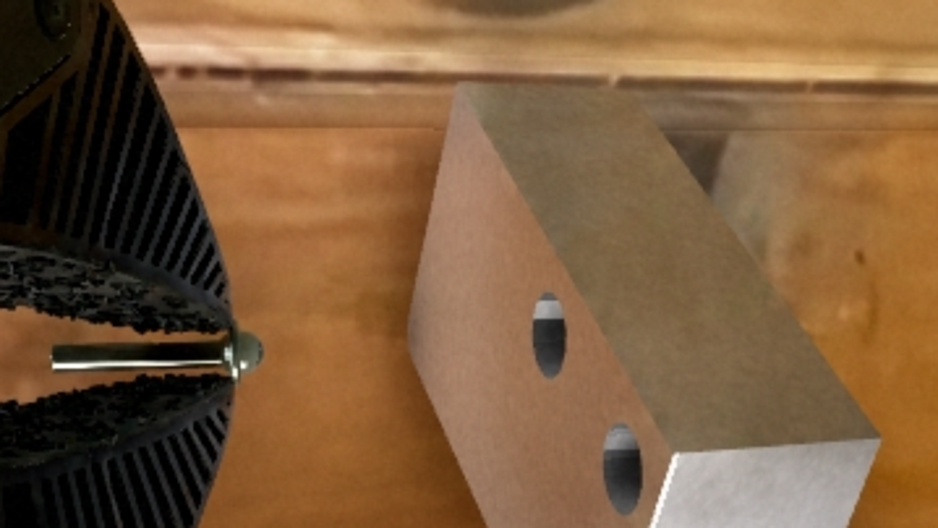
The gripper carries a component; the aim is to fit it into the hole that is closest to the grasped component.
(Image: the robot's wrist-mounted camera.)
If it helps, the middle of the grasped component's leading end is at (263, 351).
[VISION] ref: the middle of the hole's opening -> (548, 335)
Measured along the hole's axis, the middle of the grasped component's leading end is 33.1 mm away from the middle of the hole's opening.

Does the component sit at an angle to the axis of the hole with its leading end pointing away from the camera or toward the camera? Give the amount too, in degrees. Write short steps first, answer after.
If it were straight, the component would be seen about 77° from end-on
It's seen about 89° from end-on
Its back end leans 89 - 77 = 12° away from the camera, so its leading end points toward the camera
Final answer: 12° toward

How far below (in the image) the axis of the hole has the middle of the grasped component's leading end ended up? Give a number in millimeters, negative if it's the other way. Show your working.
Leading end at (263, 351), hole at (548, 335)
Gap along the axis ≈ 33.1 mm
Pushed straight in, it lands at (527, 342)
Its miss has a component of 6.4 px down in the image
Scale that way ≈ 7.78 px/mm
Offset = 6.4 / 7.78 = 0.8 mm
Final answer: 0.8

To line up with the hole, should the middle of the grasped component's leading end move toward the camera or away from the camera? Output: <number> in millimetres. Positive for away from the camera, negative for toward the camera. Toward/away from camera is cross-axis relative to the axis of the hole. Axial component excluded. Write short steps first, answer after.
Leading end at (263, 351), hole at (548, 335)
Gap along the axis ≈ 33.1 mm
Pushed straight in, it lands at (527, 342)
Its miss has a component of 22.0 px away from the camera
Scale that way ≈ 2.96 px/mm
Offset = 22.0 / 2.96 = 7.4 mm
Final answer: -7.4

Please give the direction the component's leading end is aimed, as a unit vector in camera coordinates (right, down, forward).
[0.93, -0.03, 0.37]
